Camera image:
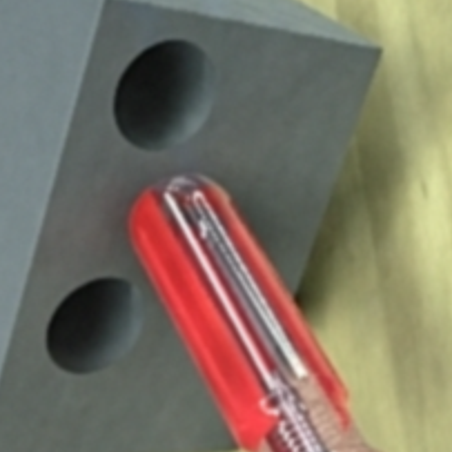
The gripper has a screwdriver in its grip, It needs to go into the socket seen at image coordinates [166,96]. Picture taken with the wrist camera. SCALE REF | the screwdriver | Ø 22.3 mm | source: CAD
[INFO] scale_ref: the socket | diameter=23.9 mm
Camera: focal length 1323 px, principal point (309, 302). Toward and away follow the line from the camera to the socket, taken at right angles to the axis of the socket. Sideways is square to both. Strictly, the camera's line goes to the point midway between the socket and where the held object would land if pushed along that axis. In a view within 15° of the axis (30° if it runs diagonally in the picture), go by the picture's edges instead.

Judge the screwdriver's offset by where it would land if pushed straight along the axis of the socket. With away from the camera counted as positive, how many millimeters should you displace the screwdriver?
-17.0 mm
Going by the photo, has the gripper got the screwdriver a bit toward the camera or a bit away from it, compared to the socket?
A bit away from the camera, 17.0 mm.
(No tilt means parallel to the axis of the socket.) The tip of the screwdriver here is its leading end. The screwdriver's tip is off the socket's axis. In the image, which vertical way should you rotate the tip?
Down
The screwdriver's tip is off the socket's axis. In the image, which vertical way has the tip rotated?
Up
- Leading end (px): (171, 203)
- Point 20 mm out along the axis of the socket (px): (218, 135)
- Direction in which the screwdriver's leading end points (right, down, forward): [-0.43, -0.69, 0.59]
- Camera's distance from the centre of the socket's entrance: 27.2 cm
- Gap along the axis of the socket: 1.9 mm
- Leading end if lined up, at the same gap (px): (171, 99)
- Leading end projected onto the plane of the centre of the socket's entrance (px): (166, 199)
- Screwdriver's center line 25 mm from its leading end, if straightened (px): (235, 257)
